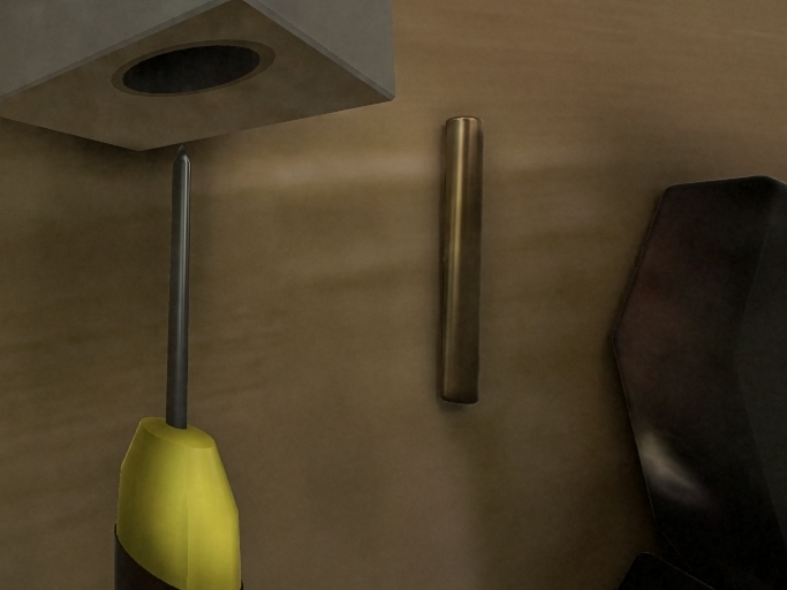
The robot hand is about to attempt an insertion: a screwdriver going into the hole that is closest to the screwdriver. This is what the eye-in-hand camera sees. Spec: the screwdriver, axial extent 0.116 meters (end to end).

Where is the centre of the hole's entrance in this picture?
[186, 72]
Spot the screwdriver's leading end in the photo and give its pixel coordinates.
[181, 143]
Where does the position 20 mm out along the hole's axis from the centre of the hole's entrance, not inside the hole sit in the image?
[178, 251]
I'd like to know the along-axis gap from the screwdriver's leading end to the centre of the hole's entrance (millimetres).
8.8
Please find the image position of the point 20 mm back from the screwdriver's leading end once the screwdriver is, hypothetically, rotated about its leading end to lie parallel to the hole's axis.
[172, 342]
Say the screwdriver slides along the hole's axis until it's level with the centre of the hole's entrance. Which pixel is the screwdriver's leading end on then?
[185, 64]
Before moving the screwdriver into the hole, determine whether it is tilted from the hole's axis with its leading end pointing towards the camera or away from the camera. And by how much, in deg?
3° away
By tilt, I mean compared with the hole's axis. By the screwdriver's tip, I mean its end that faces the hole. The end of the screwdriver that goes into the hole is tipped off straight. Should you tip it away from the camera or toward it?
toward
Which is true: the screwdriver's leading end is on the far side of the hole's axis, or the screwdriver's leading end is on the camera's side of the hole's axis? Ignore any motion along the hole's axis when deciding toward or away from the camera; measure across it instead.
camera's side
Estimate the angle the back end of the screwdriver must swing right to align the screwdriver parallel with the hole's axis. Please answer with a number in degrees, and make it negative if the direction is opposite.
-1
